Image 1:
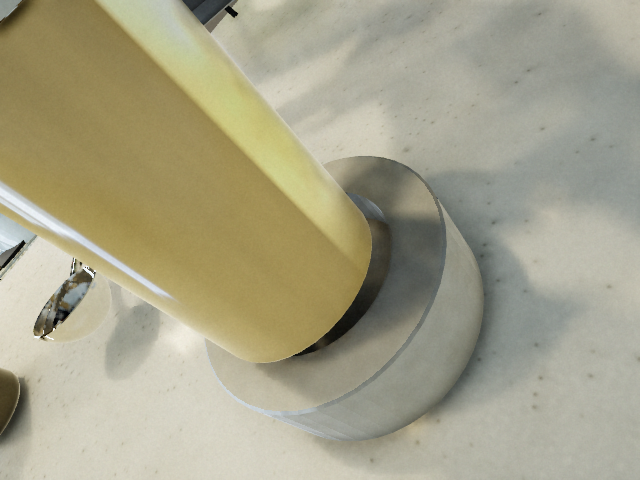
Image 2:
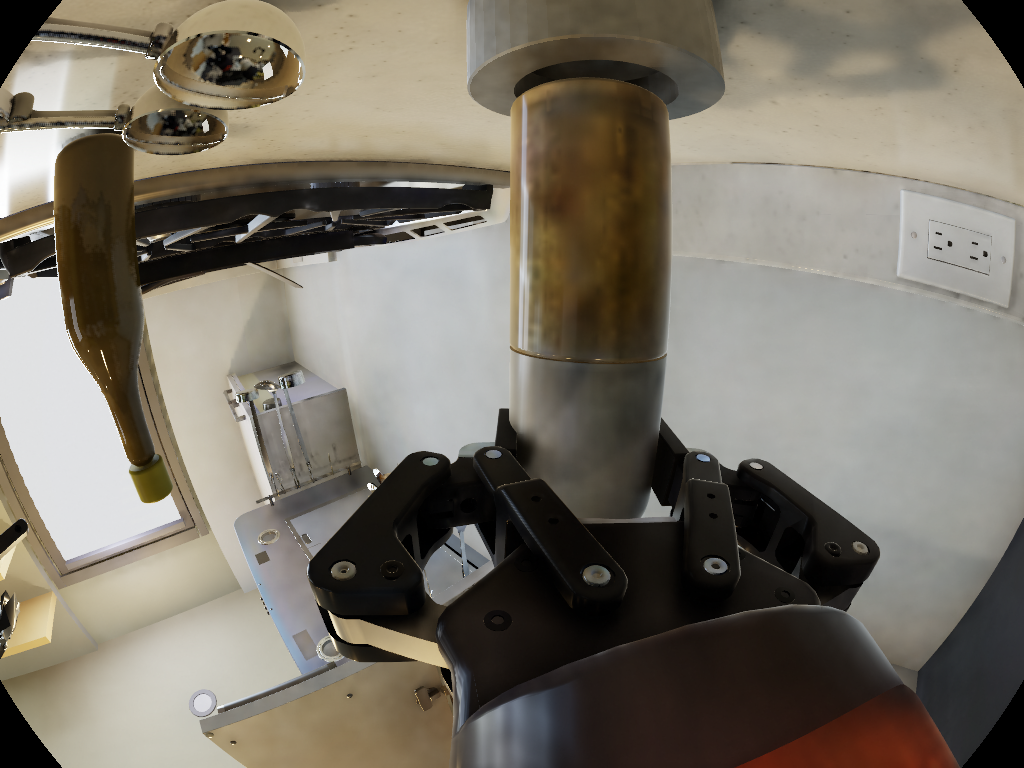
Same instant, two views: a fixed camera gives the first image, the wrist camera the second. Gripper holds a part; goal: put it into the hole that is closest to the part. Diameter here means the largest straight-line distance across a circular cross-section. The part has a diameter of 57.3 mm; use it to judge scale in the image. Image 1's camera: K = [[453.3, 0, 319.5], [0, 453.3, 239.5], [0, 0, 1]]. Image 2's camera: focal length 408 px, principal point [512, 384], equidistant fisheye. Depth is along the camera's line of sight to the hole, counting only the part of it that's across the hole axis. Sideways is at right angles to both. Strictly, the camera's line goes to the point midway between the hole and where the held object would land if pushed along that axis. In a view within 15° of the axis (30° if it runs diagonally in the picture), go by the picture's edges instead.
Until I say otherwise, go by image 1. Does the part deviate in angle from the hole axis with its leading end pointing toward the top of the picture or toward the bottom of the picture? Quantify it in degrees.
down, 2°
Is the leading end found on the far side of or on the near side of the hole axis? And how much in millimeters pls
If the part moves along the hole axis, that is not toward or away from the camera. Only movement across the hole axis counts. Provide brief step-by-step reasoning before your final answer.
Image 1: leading end at [292, 275], hole at [307, 267]
Image 2: leading end at [589, 110], hole at [596, 92]
Let g be the gap along the axis, d the offset away from image 1's camera, and s the offset downward in image 1
s ≈ 5.1 mm
In image 1 it looks 2.0 mm out along the axis: 0.73 g + 0.68 d - 0.02 s = 2.0
In image 2 it looks 7.0 mm out along the axis: 0.93 g - 0.31 d + 0.18 s = 7.0
Solving: g = 5.6 mm, d = -2.9 mm
Final answer: near side, 2.9 mm
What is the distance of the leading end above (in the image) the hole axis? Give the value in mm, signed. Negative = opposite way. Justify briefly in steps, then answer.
Leading end at [292, 275], hole at [307, 267]
Gap along the axis ≈ 5.6 mm
Pushed straight in, it lands at [302, 283]
Its miss has a component of 16.1 px toward the bottom of the picture
Scale that way ≈ 3.16 px/mm
Offset = 16.1 / 3.16 = 5.1 mm
Final answer: -5.1
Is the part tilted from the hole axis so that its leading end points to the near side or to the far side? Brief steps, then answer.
If it were straight, the part would be seen about 48° from end-on
It's seen about 53° from end-on
Its back end leans 53 - 48 = 5° to the far side, so its leading end points to the near side
Final answer: near side
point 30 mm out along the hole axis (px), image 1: [247, 216]
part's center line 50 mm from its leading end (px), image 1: [167, 168]
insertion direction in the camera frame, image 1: [0.54, 0.51, 0.67]
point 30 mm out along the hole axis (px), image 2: [600, 169]
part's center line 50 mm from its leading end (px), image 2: [591, 239]
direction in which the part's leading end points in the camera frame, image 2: [0.00, -0.97, -0.25]
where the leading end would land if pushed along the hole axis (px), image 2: [588, 97]
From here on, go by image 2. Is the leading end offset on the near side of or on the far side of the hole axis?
far side
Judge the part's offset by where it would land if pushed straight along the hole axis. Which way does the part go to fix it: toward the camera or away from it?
Toward the camera, 5.0 mm.
